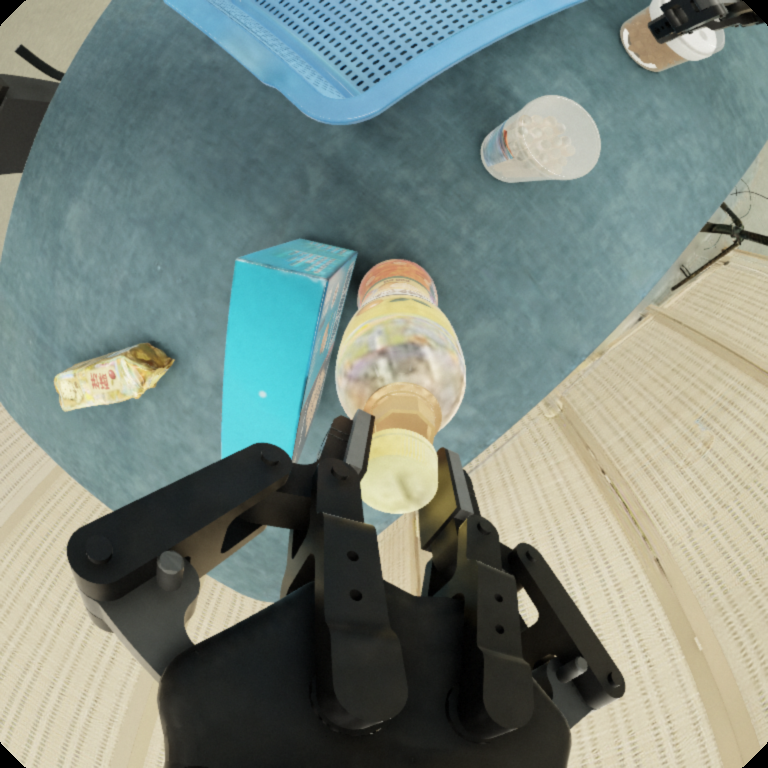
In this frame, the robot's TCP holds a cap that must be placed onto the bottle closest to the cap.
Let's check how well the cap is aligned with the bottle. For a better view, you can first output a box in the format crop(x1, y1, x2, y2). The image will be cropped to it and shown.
crop(330, 410, 470, 550)
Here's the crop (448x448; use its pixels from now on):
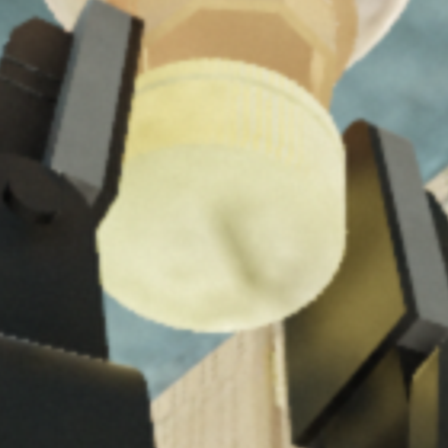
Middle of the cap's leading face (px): (215, 163)
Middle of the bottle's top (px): (232, 85)
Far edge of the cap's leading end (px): (215, 256)
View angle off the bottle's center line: 35 degrees
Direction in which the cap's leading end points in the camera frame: [0.09, -0.46, 0.88]
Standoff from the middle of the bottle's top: 3 mm
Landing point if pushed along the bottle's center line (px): (215, 147)
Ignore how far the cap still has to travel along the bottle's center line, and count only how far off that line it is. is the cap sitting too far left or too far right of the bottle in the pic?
too far left
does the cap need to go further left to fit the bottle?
no
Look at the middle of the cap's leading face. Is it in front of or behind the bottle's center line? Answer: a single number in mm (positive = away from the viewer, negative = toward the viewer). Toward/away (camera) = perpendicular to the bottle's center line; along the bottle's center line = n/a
9
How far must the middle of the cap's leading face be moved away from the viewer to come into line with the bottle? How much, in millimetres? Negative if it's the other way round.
-9
